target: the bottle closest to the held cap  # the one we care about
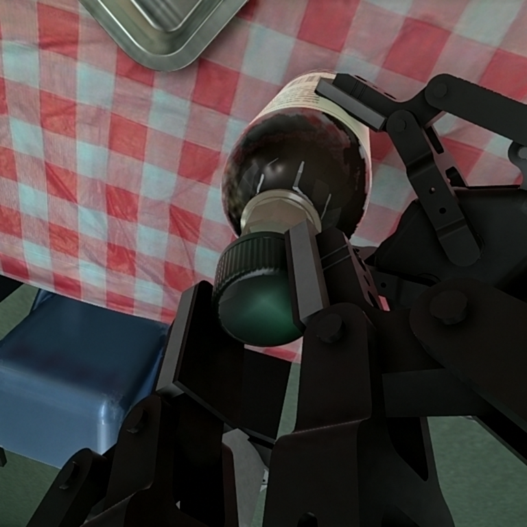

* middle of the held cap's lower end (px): [265, 273]
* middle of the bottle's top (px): [272, 250]
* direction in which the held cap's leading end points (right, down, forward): [0.01, -0.58, 0.82]
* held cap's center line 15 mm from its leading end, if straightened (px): [254, 303]
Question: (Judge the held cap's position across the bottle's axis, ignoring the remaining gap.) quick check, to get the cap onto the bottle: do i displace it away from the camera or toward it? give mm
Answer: toward the camera, 1 mm
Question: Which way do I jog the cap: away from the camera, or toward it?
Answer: toward
